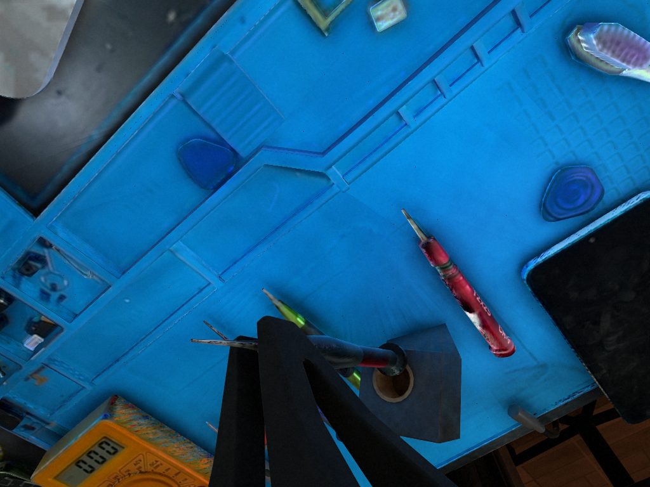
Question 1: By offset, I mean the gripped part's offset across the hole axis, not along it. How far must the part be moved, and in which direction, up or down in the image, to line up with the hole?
9 mm down
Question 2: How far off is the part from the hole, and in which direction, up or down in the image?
9 mm up
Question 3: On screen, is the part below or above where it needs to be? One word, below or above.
above
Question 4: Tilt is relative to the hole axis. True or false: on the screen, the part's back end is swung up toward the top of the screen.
False
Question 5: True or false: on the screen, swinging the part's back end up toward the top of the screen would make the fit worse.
False
